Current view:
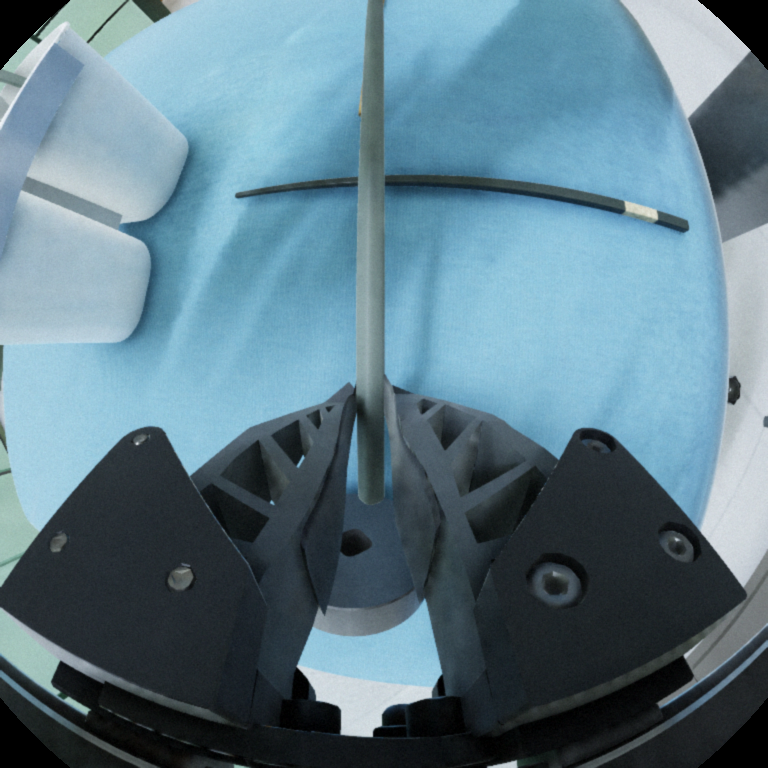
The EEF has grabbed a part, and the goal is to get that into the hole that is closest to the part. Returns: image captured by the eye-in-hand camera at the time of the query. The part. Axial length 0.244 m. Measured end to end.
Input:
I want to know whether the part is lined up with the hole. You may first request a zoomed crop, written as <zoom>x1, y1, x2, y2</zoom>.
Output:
<zoom>240, 400, 470, 630</zoom>
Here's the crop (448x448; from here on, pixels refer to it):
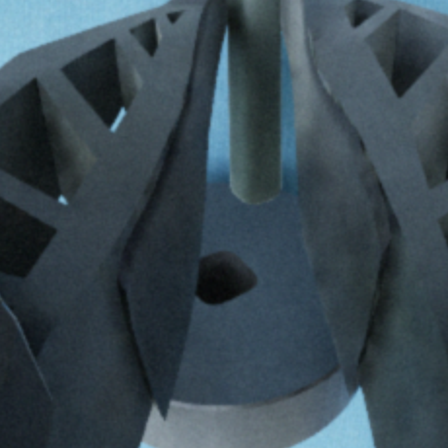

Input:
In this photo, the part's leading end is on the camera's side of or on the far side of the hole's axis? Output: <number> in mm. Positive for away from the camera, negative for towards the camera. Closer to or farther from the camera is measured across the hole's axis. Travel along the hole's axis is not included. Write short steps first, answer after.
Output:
Leading end at (255, 195), hole at (218, 276)
Gap along the axis ≈ 22.4 mm
Pushed straight in, it lands at (255, 289)
Its miss has a component of 13.0 px towards the camera
Scale that way ≈ 3.94 px/mm
Offset = 13.0 / 3.94 = 3.3 mm
Answer: -3.3

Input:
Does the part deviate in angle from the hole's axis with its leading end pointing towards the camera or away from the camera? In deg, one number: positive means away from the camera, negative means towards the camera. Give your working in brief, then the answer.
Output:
If it were straight, the part would be seen about 50° from end-on
It's seen about 60° from end-on
Its rear end leans 60 - 50 = 10° away from the camera, so its leading end points towards the camera
Answer: -10

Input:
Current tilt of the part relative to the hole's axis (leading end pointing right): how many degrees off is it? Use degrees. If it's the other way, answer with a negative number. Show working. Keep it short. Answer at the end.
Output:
Leading end at (255, 195)
30 mm back along its center line: (254, 13)
If it were straight, that would be at (256, 25)
The difference has a component of 1.3 px left
At about 7.12 px/mm, that's 1.3 / 7.12 = 0.2 mm
Its rear end leans asin(0.2 / 30) = 0° that way
Answer: 0
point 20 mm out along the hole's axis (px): (215, 194)
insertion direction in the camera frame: [-0.02, 0.94, 0.34]
